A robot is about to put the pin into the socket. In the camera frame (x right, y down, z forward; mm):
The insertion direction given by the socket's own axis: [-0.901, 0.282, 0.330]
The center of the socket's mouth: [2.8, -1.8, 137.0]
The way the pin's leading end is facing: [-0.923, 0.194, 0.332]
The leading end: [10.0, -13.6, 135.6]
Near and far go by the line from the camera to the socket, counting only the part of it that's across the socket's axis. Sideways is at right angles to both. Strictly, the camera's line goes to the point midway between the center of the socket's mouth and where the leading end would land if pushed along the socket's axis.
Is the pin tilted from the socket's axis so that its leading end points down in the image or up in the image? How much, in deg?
Up, 5°

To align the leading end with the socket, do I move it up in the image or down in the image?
Down

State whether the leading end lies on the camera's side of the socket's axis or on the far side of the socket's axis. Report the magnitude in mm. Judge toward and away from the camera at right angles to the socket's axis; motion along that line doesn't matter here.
Far side, 2.5 mm
